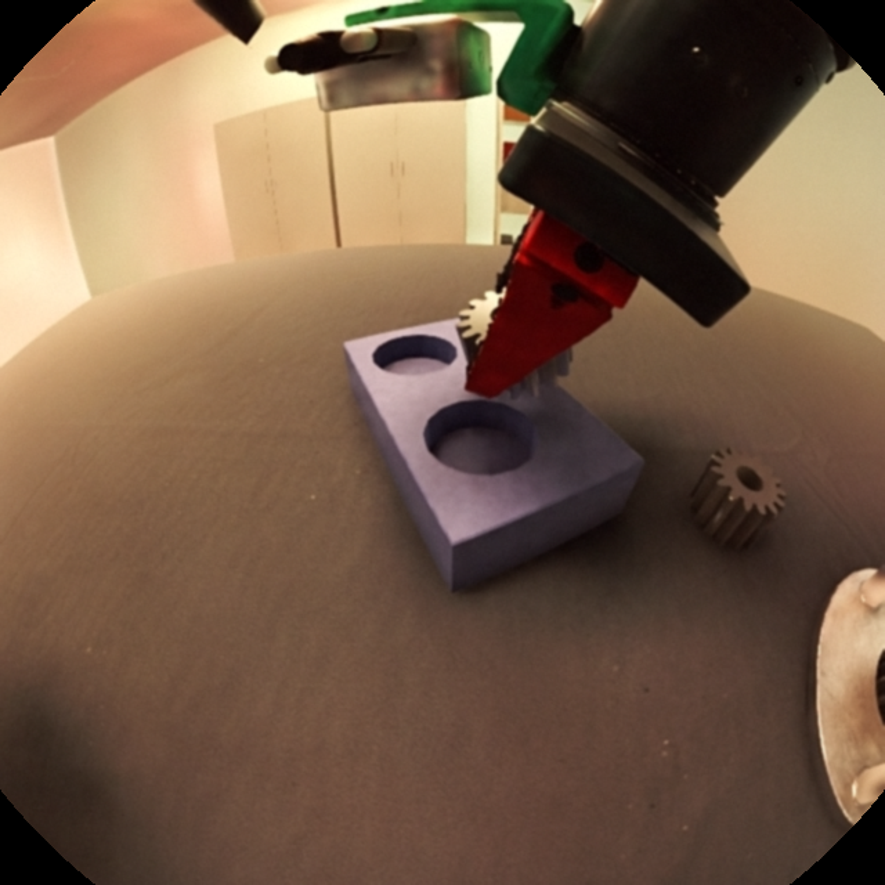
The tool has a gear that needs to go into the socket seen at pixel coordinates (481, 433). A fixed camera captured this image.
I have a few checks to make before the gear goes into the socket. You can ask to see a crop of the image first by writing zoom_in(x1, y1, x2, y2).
zoom_in(340, 260, 640, 560)
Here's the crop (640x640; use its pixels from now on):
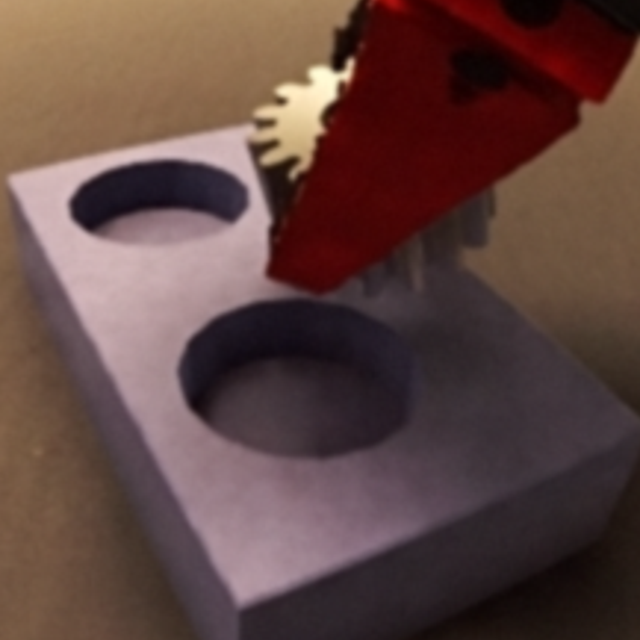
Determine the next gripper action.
Tilt the gear's tail end 14° to the right and 11° further from the camera, pivoting on its leading end. Move the gear 13.0 mm to the left and 27.4 mm nearer to the camera. Then push it straight in.
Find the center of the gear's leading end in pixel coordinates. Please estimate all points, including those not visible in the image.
[386, 221]
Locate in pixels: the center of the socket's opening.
[301, 369]
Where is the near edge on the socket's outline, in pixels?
[287, 457]
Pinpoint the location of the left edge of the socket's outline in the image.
[180, 356]
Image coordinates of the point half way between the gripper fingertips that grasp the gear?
[342, 190]
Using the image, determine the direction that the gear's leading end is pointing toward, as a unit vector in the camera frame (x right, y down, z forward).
[0.28, 0.62, 0.73]
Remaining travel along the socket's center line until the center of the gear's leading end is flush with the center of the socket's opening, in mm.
16.1 mm
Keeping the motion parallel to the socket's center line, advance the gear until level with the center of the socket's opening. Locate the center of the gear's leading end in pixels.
[378, 290]
